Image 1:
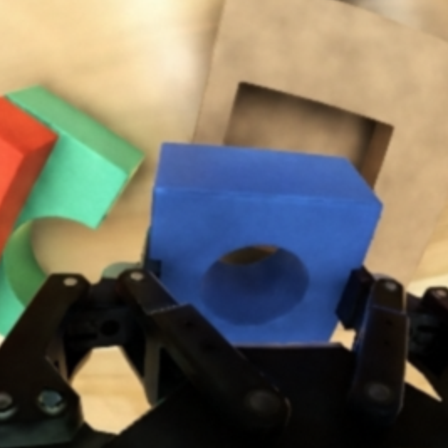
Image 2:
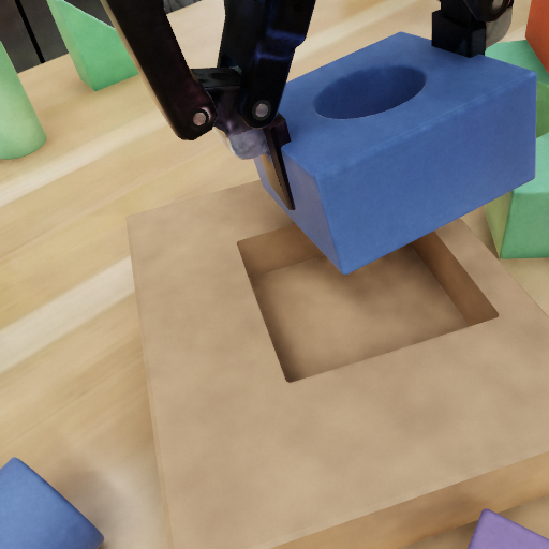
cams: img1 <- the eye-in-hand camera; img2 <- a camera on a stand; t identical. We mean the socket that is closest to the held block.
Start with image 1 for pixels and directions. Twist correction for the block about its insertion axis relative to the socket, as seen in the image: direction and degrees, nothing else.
clockwise 7.7°
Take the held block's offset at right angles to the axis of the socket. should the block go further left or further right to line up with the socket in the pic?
further right
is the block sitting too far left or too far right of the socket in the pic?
too far left
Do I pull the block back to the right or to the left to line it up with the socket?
right
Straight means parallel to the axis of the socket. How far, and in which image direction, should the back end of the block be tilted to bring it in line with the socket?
3.0° to the left
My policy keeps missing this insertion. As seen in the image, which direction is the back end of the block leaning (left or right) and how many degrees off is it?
Right, 3.0 degrees
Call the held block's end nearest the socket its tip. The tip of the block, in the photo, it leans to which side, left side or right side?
left
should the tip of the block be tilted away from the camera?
yes
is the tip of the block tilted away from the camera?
no
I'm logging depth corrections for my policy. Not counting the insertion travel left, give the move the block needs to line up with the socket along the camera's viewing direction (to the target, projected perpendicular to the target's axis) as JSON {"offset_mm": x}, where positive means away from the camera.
{"offset_mm": -6.9}
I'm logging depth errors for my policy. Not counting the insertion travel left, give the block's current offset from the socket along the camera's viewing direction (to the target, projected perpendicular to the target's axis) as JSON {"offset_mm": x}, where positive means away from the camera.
{"offset_mm": 6.9}
